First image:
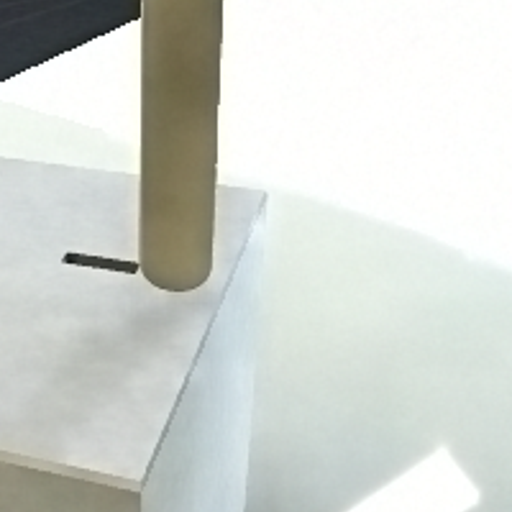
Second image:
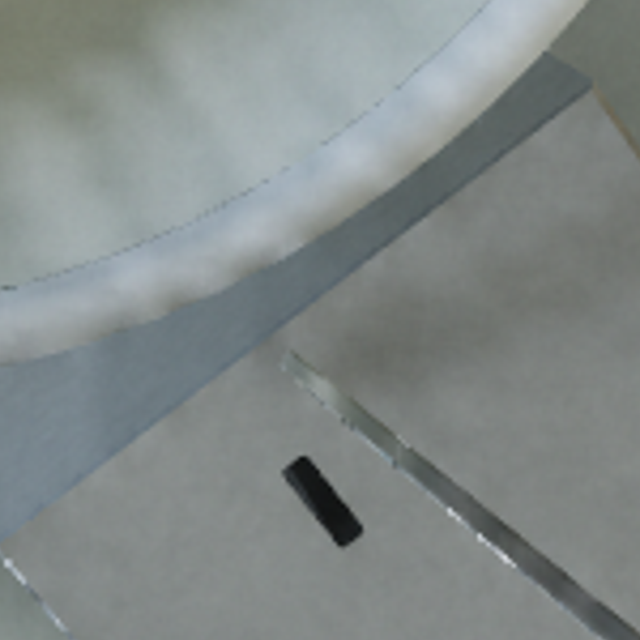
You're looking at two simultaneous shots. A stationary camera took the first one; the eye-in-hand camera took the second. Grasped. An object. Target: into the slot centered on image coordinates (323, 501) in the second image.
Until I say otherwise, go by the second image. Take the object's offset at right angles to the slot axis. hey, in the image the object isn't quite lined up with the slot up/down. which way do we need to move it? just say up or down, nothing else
down

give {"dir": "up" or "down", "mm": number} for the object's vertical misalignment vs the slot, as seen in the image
{"dir": "up", "mm": 9.1}

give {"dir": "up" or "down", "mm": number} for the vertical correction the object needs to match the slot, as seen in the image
{"dir": "down", "mm": 9.1}

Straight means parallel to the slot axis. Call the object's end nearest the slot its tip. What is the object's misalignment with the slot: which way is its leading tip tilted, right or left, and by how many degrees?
Left, 4 degrees

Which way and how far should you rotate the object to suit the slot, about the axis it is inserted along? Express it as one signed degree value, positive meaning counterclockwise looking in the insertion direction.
-10°

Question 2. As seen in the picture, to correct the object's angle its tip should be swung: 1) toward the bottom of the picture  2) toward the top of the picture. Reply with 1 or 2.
2

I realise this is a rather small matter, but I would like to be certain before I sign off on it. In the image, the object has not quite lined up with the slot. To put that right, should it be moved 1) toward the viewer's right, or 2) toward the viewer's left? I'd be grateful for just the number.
1
